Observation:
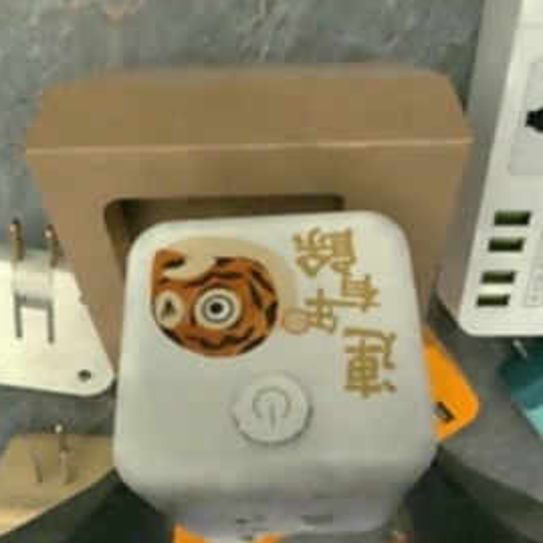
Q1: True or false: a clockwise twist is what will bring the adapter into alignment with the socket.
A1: True
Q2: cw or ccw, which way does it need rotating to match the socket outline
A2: cw
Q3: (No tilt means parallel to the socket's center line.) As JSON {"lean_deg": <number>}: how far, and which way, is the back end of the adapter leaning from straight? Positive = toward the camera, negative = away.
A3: {"lean_deg": -13}
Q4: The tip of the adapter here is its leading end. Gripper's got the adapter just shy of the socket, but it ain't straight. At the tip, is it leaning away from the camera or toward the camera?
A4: Toward
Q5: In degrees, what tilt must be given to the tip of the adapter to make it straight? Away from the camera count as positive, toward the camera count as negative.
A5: +13°
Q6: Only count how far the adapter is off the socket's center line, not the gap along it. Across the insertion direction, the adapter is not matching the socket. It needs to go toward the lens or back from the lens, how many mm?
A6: Back from the lens, 15 mm.
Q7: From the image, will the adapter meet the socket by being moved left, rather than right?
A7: Yes
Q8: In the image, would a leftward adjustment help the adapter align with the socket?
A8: Yes
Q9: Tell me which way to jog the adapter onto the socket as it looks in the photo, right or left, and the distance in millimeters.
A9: Left, 10 millimeters
